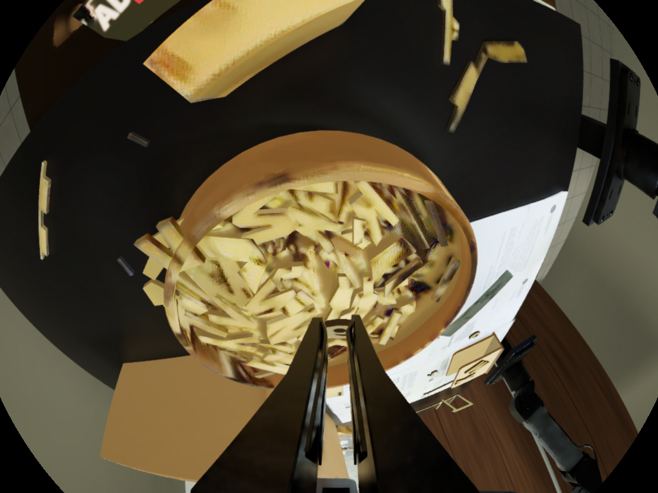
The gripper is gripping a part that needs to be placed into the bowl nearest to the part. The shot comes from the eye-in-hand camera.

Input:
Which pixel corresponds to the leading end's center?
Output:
(338, 326)
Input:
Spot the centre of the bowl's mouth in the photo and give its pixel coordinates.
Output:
(334, 331)
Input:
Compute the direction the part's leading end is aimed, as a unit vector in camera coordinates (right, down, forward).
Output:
[0.02, -0.78, 0.63]
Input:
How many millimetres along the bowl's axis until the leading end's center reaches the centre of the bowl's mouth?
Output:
5.7 mm
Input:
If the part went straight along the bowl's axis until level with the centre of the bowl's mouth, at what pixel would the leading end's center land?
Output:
(335, 315)
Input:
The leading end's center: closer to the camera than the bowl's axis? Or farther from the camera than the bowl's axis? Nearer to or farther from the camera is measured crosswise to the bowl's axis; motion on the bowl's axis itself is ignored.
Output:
closer
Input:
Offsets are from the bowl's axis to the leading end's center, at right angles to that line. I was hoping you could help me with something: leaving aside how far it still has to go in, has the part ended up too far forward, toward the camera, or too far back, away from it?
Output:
forward
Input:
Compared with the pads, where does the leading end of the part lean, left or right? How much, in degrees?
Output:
Unclear from this view: somewhere between 16.0 degrees left and 18.0 degrees right. I'd look again from closer, or from another side.
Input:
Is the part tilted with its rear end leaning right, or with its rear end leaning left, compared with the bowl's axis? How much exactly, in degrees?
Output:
13.7 degrees left
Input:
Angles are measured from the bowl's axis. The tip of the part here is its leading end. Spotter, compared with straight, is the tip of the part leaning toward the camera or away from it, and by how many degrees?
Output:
Toward the camera, 12.8°
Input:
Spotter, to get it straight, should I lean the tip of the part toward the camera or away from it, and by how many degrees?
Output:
Away from the camera, 12.8°
